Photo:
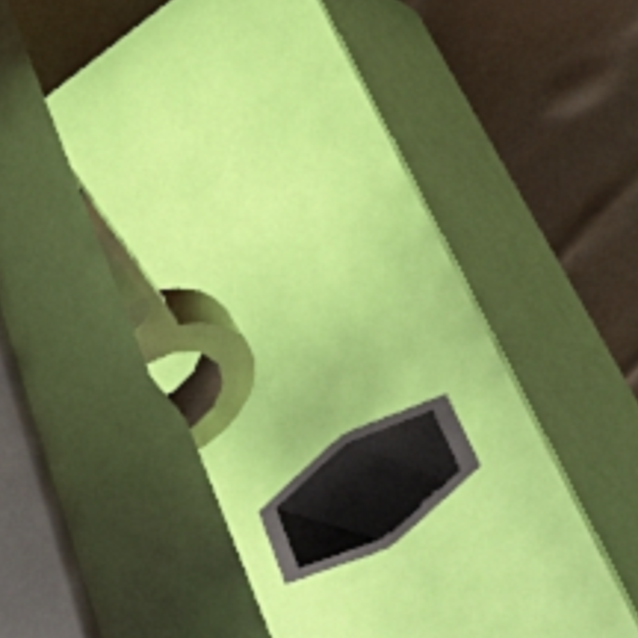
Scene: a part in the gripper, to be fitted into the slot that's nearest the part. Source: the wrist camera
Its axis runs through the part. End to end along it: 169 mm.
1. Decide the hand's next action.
Tilt the part's back end 20.1° toward the bottom of the picture and 5.4° further from the camera, pivoting on its leading end. Move the part 7.9 mm nearer to the camera. Then push it straight in.
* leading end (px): (195, 427)
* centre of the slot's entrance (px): (365, 489)
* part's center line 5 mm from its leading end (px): (174, 398)
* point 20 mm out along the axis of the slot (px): (245, 449)
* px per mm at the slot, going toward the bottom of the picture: 11.2
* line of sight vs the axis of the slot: 31.7°

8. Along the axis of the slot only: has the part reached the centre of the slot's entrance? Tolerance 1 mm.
no
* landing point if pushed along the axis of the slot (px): (297, 461)
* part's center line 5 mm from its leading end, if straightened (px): (163, 416)
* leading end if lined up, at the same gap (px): (263, 455)
